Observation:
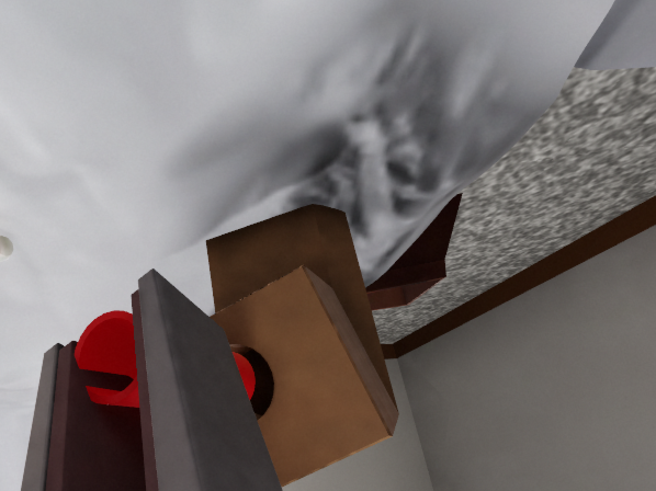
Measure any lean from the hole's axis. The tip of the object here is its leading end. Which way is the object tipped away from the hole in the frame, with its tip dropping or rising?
dropping
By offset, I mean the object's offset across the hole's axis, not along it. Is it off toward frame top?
Yes
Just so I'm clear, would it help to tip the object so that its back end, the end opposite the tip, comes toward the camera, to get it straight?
Yes
